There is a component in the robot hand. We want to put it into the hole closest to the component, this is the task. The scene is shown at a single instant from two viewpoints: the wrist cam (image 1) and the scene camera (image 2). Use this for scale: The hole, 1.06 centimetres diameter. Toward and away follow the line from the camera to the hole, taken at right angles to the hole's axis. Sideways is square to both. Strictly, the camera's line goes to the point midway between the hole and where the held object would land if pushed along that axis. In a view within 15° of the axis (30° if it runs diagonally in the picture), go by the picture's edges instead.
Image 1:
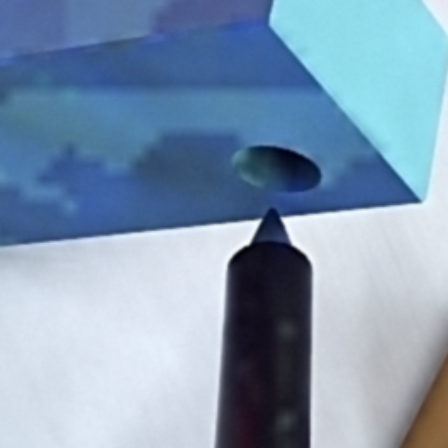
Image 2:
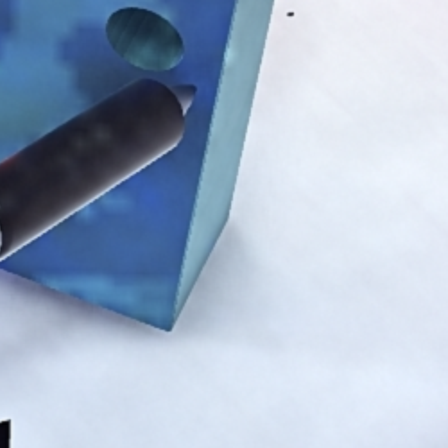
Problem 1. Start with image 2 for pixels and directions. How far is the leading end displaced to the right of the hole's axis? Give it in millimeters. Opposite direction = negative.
8.5
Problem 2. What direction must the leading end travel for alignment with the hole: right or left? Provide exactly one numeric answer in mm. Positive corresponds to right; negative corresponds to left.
-8.5
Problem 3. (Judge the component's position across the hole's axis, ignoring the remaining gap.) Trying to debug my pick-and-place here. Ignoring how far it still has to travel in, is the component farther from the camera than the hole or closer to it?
Farther
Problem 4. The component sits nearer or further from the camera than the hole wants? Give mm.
Further, 3.0 mm.
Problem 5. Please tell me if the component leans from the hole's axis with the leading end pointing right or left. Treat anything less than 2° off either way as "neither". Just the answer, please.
Right
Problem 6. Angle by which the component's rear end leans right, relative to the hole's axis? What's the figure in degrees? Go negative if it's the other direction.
-17.1
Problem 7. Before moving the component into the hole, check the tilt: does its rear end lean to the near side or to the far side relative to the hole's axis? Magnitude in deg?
15.2° to the near side
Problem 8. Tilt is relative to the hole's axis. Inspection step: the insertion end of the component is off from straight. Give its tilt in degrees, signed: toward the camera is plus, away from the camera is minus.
-15.2°
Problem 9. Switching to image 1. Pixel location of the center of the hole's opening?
(276, 169)
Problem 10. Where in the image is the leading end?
(272, 211)
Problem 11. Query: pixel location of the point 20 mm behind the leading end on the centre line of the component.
(267, 330)
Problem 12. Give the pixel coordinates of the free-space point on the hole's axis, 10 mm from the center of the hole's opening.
(259, 245)
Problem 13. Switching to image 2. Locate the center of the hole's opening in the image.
(144, 39)
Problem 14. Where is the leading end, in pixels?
(193, 88)
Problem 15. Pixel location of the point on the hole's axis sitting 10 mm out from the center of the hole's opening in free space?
(116, 90)
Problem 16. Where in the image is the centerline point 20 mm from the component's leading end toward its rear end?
(112, 139)
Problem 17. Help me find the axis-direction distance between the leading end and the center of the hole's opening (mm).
0.8
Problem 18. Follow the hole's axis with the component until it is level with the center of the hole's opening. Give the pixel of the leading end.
(195, 84)
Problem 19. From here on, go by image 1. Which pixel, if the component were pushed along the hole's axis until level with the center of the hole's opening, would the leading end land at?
(273, 205)
